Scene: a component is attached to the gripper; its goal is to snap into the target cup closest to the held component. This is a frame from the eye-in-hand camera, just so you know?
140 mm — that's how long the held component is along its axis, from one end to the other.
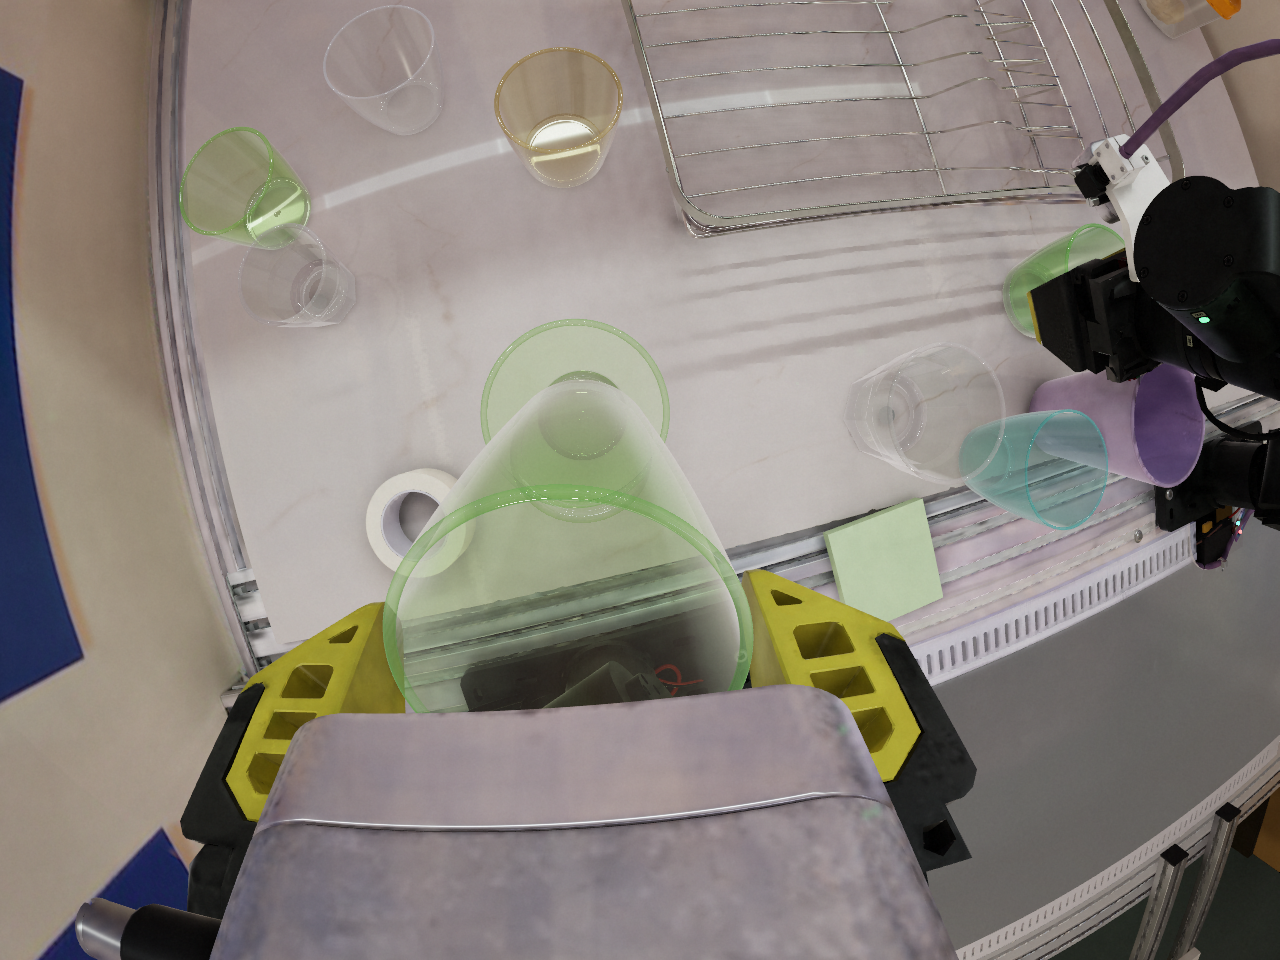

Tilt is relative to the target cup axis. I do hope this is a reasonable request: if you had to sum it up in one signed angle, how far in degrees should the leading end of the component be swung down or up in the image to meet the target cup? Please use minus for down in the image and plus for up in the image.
-17°
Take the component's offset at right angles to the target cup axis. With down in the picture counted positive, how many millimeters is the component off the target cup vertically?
14.9 mm
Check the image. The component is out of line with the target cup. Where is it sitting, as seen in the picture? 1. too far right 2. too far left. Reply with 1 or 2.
1
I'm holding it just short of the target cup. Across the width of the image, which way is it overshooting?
To the right.
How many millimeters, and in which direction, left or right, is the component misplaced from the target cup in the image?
3.2 mm, right
